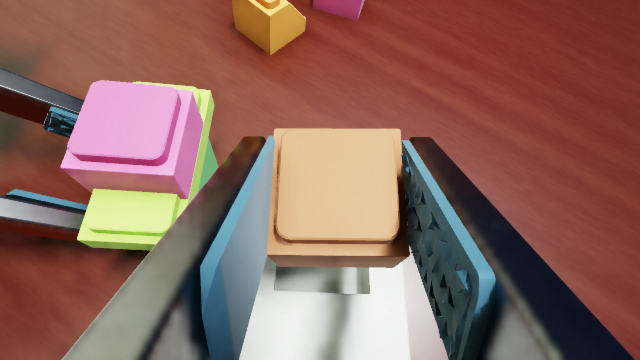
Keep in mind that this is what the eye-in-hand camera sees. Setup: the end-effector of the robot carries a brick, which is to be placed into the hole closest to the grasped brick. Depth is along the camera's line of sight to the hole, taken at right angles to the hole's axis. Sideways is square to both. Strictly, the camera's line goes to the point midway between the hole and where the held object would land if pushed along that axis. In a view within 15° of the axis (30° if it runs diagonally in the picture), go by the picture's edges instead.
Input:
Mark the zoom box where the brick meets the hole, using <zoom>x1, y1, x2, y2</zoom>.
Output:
<zoom>200, 90, 450, 340</zoom>
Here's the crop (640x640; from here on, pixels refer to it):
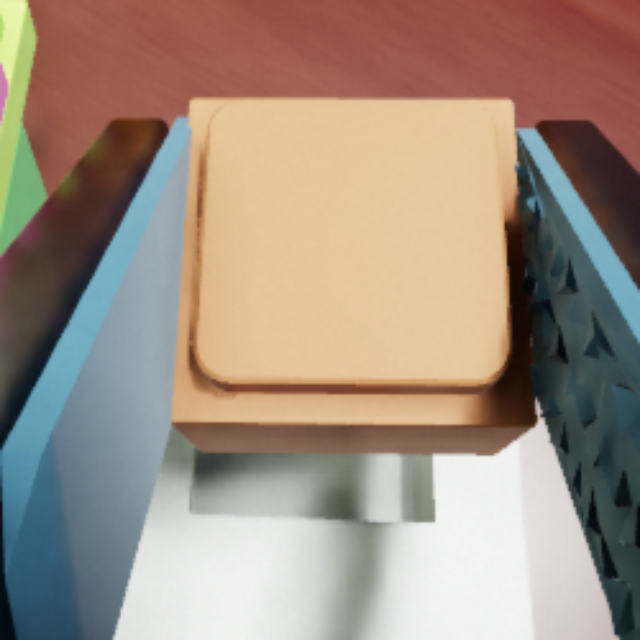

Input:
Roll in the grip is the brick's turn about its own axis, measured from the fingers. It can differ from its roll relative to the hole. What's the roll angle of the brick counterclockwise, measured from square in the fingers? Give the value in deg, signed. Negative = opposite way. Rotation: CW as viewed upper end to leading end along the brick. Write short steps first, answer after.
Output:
Across its leading end, its midline runs from (205, 307) to (490, 309)
Square in the fingers, that would run from (205, 307) to (490, 309)
So it's rolled about 0°
Final answer: 0

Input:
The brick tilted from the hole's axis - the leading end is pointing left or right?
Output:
Right

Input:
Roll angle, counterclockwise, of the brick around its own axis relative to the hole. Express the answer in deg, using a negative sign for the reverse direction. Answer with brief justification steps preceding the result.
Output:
Across its leading end, its midline runs from (205, 307) to (490, 309)
Matched to the hole, that would run from (205, 306) to (490, 310)
So it's rolled about 1° counterclockwise
Final answer: 1

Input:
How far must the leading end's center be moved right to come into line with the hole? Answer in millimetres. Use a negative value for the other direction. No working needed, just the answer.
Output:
0.8

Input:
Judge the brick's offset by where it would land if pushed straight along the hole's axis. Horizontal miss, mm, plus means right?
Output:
-0.8 mm

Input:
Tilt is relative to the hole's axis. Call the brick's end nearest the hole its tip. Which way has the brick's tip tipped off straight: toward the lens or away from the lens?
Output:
Away from the lens, by 7°.

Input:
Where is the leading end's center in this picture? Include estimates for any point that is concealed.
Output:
(347, 308)

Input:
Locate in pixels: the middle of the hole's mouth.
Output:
(315, 396)

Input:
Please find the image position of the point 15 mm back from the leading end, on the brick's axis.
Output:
(349, 264)

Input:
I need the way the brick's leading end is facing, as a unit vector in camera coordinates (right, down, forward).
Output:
[0.03, 0.36, 0.93]

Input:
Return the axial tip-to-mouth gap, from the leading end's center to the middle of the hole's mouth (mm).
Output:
36.9

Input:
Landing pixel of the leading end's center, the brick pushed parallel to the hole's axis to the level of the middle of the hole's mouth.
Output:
(310, 395)
